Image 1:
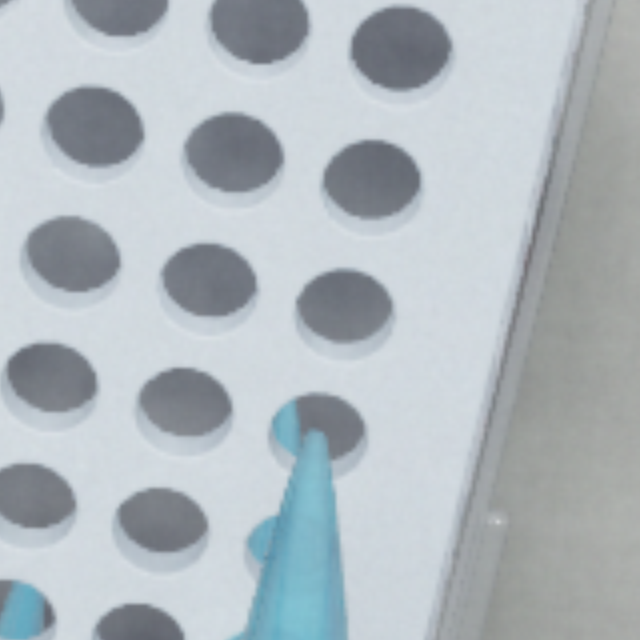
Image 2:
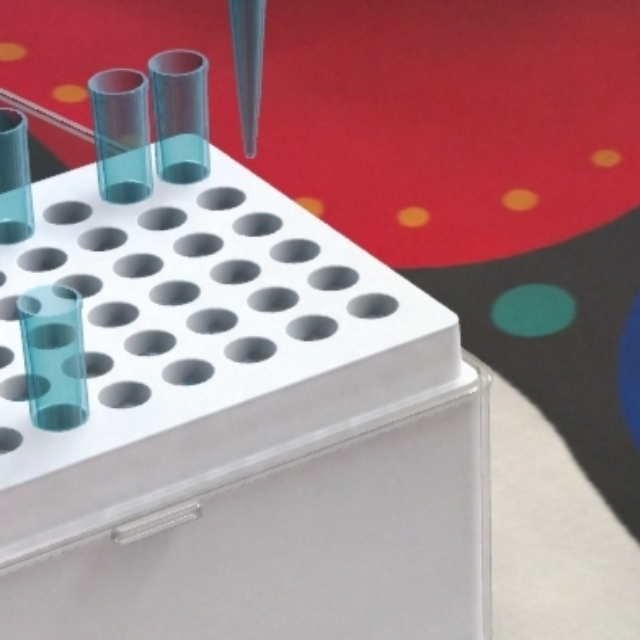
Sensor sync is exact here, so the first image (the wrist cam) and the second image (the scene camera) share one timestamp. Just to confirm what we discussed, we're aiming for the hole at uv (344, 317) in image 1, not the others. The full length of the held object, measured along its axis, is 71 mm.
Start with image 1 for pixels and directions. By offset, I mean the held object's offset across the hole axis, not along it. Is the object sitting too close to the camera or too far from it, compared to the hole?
Too close
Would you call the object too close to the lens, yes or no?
Yes
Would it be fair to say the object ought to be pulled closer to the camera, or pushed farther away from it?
pushed
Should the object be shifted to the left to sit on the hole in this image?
No
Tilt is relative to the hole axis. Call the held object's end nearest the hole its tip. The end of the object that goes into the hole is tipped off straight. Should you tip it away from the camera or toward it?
toward
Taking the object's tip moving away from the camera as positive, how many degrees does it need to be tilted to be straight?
-3°
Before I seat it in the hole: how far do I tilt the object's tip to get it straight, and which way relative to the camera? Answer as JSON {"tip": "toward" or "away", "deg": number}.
{"tip": "toward", "deg": 3}
